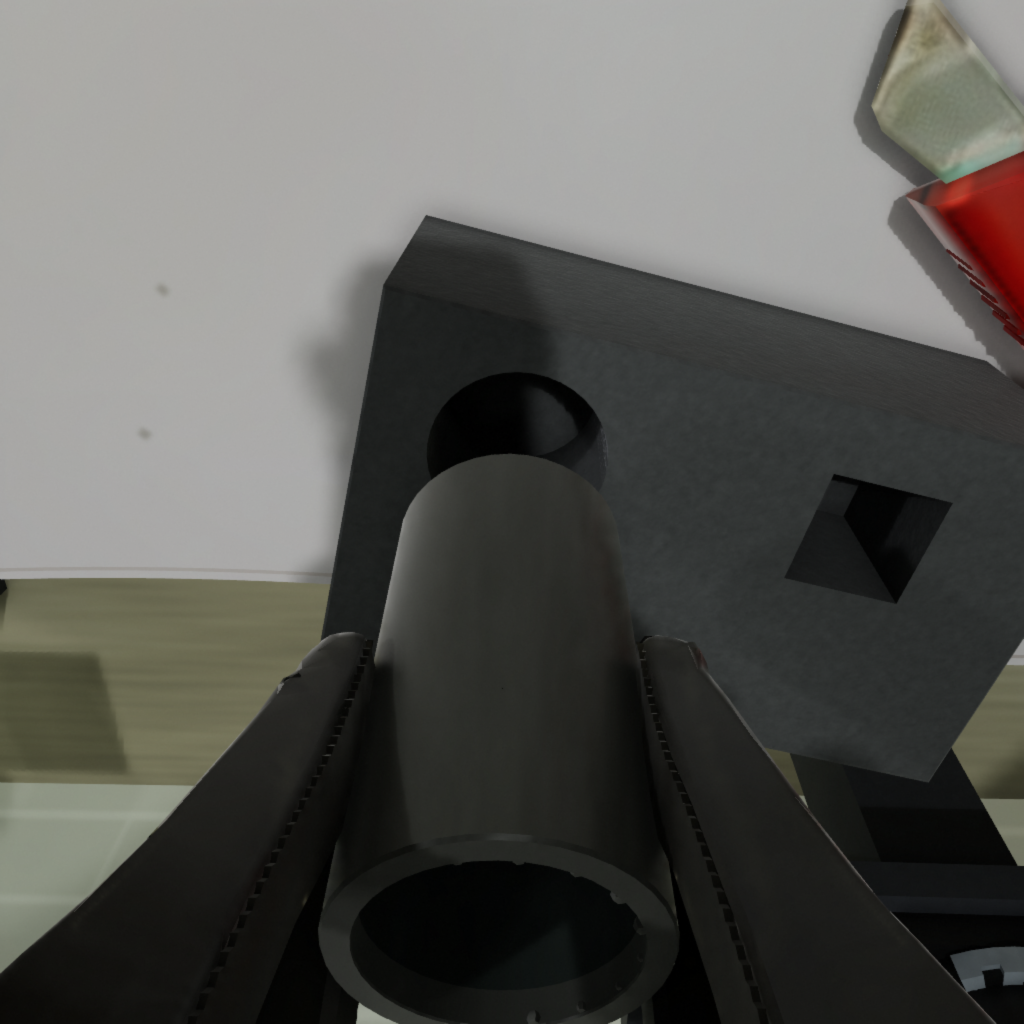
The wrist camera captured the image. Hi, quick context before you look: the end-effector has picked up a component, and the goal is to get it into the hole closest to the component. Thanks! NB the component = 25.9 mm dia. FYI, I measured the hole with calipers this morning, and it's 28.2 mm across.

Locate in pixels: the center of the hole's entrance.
(517, 458)
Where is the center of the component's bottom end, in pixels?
(509, 547)
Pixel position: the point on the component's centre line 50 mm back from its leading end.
(498, 950)
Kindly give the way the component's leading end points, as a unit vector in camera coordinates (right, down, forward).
[0.01, -0.55, 0.84]
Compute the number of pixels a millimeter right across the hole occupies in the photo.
6.4
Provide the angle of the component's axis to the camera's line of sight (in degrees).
35.6°
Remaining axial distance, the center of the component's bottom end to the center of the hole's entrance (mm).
34.2 mm
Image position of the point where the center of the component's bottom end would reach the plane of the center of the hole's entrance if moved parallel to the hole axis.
(517, 430)
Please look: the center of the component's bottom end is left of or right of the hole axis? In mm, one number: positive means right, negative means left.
-0.3
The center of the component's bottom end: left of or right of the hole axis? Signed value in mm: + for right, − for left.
-0.3
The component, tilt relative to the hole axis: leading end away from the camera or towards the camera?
towards
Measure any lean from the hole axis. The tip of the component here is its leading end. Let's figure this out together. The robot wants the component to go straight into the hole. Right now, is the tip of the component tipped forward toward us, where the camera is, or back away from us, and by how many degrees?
Forward toward us, 4.2 degrees.
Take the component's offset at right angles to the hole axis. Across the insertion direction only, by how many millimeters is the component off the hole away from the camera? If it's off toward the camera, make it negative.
-4.7 mm
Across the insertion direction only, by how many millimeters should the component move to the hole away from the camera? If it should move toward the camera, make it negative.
+4.7 mm
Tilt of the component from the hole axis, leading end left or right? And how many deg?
left, 1.3°
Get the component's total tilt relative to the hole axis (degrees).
4.4°
